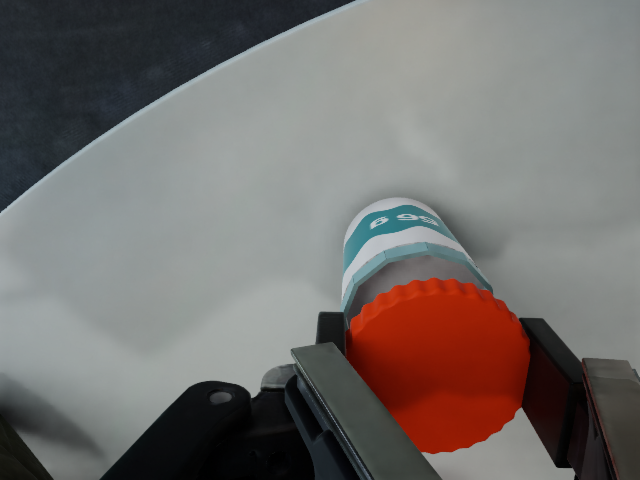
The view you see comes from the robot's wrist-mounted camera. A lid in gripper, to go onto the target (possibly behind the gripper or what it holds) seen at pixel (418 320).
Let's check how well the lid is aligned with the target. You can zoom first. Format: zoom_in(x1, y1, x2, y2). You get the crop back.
zoom_in(270, 190, 550, 470)
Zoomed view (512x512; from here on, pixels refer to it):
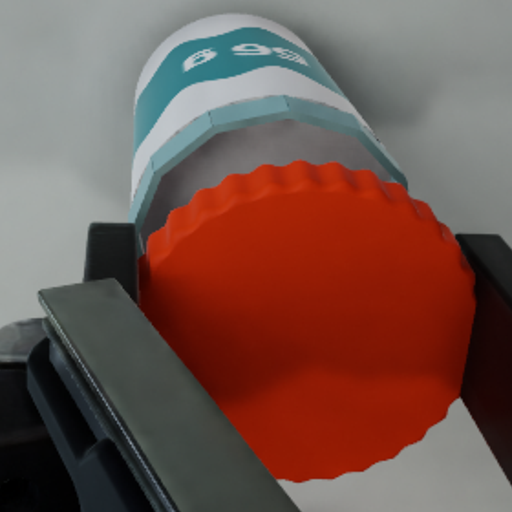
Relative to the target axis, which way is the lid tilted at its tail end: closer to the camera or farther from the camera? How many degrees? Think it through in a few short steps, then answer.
If it were straight, the lid would be seen about 38° from end-on
It's seen about 34° from end-on
Its tail end leans 38 - 34 = 4° closer to the camera, so its leading end points farther from the camera
Answer: 4° closer
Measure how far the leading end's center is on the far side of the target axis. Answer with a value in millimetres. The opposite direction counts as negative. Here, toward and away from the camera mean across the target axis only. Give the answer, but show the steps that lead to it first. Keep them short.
Leading end at [294, 313], target at [272, 239]
Gap along the axis ≈ 14.1 mm
Pushed straight on, it lands at [278, 260]
Its miss has a component of 22.0 px farther from the camera
Scale that way ≈ 5.16 px/mm
Offset = 22.0 / 5.16 = 4.3 mm
Answer: 4.3
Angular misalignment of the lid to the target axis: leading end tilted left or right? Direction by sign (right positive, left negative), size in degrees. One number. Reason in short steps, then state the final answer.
Leading end at [294, 313]
10 mm back along its center line: [305, 352]
If it were straight, that would be at [308, 356]
The difference has a component of 1.4 px left
At about 7.09 px/mm, that's 1.4 / 7.09 = 0.2 mm
Its tail end leans asin(0.2 / 10) = 1° that way, so its leading end points right
Answer: 1
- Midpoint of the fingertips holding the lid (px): [288, 278]
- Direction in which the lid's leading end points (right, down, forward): [0.02, -0.37, 0.93]
